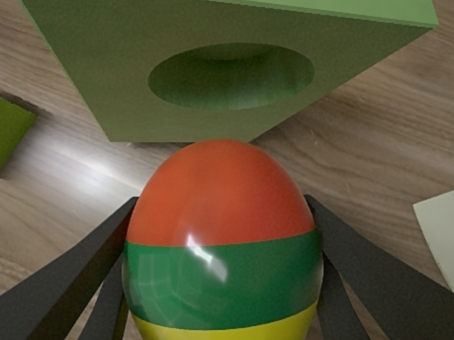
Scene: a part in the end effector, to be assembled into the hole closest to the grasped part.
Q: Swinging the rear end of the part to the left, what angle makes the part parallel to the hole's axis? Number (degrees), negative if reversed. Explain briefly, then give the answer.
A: Leading end at (217,140)
50 mm back along its center line: (225,302)
If it were straight, that would be at (224,303)
The difference has a component of 1.0 px to the right
At about 3.3 px/mm, that's 1.0 / 3.3 = 0.3 mm
Its rear end leans asin(0.3 / 50) = 0° that way
Final answer: 0
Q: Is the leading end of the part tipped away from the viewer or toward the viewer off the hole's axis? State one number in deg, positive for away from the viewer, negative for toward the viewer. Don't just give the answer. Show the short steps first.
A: If it were straight, the part would be seen about 78° from end-on
It's seen about 79° from end-on
Its rear end leans 79 - 78 = 1° away from the viewer, so its leading end points toward the viewer
Final answer: -1
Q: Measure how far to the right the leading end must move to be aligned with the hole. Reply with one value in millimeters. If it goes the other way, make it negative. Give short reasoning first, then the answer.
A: Leading end at (217,140), hole at (231,85)
Gap along the axis ≈ 22.2 mm
Pushed straight in, it lands at (214,82)
Its miss has a component of 16.0 px to the left
Scale that way ≈ 2.61 px/mm
Offset = 16.0 / 2.61 = 6.1 mm
Final answer: 6.1
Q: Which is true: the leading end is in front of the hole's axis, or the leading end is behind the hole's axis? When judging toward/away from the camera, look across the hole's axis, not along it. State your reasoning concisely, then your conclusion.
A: Leading end at (217,140), hole at (231,85)
Gap along the axis ≈ 22.2 mm
Pushed straight in, it lands at (214,82)
Its miss has a component of 4.1 px toward the viewer
Scale that way ≈ 1.02 px/mm
Offset = 4.1 / 1.02 = 4.0 mm
Final answer: in front
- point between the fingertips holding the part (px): (221,208)
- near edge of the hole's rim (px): (231,42)
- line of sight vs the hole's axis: 68°
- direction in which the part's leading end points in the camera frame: [-0.05, -0.96, 0.28]
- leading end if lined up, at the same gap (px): (234,141)
